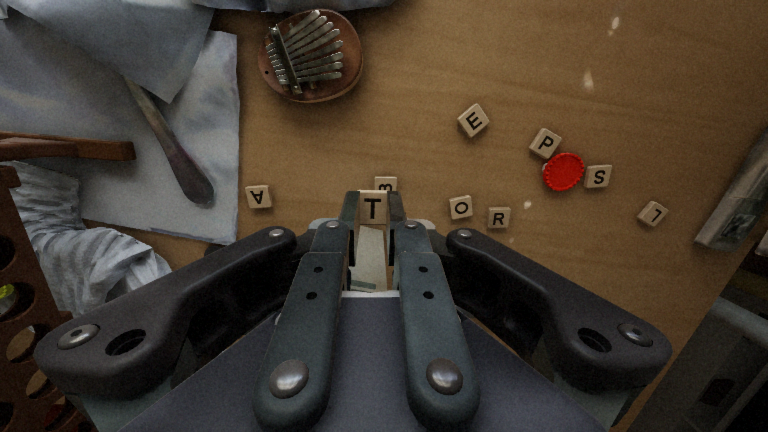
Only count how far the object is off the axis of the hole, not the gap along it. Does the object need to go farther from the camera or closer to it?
Closer to the camera, by 6.3 mm.
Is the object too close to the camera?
No.
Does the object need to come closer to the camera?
Yes.
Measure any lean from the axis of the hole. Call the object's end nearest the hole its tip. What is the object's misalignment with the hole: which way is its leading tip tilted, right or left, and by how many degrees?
Right, 12 degrees
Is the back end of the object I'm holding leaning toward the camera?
No.
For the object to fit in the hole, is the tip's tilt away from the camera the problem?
No
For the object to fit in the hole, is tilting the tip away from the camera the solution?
Yes
